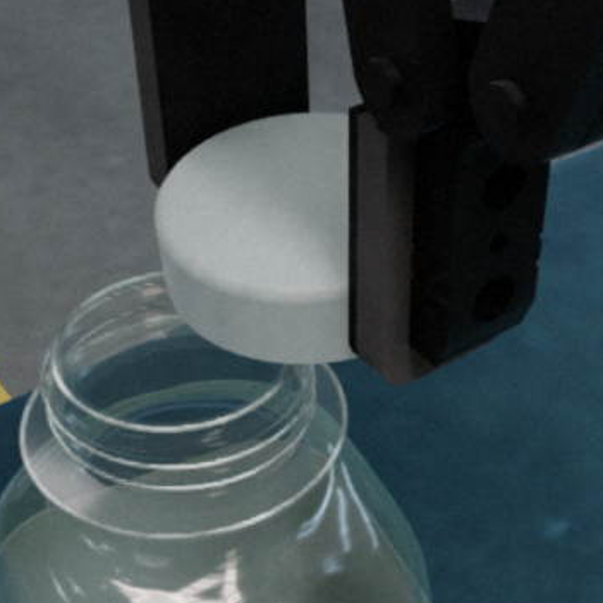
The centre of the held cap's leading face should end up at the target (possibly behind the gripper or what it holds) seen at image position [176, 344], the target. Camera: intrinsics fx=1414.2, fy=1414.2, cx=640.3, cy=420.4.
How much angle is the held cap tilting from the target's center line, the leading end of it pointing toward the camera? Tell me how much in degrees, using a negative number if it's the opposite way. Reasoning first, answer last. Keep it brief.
Leading end at (316, 263)
10 mm back along its center line: (308, 205)
If it were straight, that would be at (313, 203)
The difference has a component of 1.2 px toward the camera
At about 4.65 px/mm, that's 1.2 / 4.65 = 0.3 mm
Its back end leans asin(0.3 / 10) = 2° that way, so its leading end points away from the camera
Answer: -2
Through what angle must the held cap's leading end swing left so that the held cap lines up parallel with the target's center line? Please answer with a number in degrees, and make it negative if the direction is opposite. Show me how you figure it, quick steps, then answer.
Leading end at (316, 263)
10 mm back along its center line: (308, 205)
If it were straight, that would be at (313, 203)
The difference has a component of 4.9 px left
At about 7.86 px/mm, that's 4.9 / 7.86 = 0.6 mm
Its back end leans asin(0.6 / 10) = 3° that way, so its leading end points right
Answer: 3
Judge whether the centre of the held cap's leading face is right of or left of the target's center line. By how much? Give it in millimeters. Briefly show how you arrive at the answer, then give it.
Leading end at (316, 263), target at (176, 344)
Gap along the axis ≈ 8.7 mm
Pushed straight on, it lands at (318, 313)
Its miss has a component of 144.4 px right
Scale that way ≈ 7.57 px/mm
Offset = 144.4 / 7.57 = 19.1 mm
Answer: Right, 19.1 mm
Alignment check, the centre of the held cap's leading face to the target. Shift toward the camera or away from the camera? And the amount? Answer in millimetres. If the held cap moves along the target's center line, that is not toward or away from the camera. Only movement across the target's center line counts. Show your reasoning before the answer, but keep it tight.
Leading end at (316, 263), target at (176, 344)
Gap along the axis ≈ 8.7 mm
Pushed straight on, it lands at (318, 313)
Its miss has a component of 21.1 px away from the camera
Scale that way ≈ 4.82 px/mm
Offset = 21.1 / 4.82 = 4.4 mm
Answer: Toward, 4.4 mm
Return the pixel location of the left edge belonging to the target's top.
(46, 354)
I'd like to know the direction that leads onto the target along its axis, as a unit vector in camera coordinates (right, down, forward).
[-0.12, 0.71, 0.70]
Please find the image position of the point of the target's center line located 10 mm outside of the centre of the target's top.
(168, 287)
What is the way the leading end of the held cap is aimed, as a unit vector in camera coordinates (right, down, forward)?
[-0.07, 0.68, 0.73]
